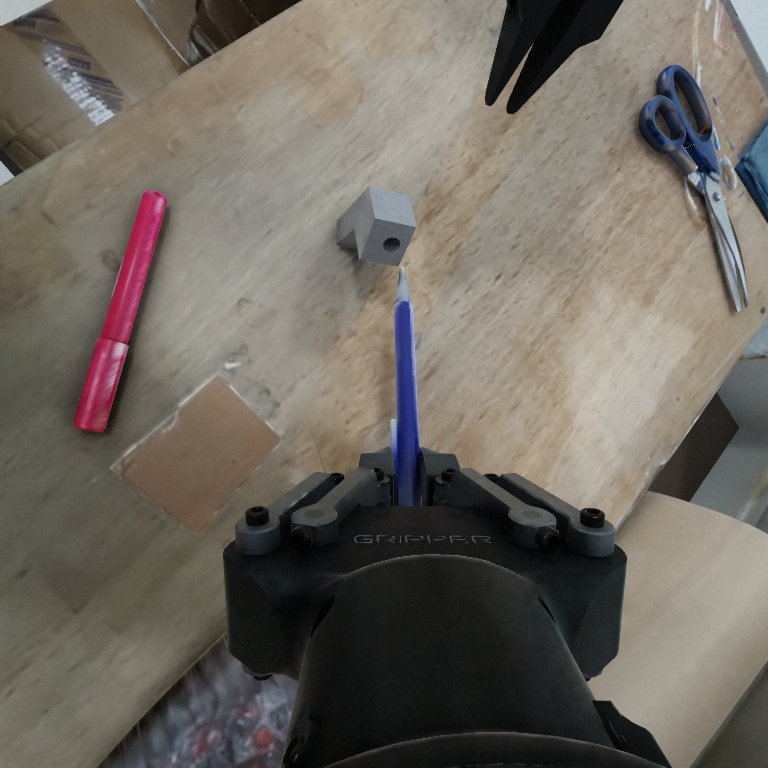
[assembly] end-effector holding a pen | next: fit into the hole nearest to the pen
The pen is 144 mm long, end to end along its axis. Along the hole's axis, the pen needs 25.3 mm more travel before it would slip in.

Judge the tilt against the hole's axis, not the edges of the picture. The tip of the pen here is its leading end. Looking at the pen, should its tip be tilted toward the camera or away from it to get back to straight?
away
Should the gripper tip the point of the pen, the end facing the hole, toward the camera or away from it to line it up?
Away from it
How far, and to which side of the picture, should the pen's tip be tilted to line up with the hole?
9° to the left
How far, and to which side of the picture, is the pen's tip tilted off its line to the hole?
9° to the right
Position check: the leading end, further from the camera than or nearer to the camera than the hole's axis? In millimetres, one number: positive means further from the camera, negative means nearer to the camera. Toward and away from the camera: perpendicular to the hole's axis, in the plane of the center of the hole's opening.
-5
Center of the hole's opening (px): x=391, y=244
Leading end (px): x=402, y=267
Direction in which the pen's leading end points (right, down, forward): [-0.01, -0.91, 0.42]
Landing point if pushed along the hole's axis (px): x=395, y=236
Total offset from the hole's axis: 5 mm
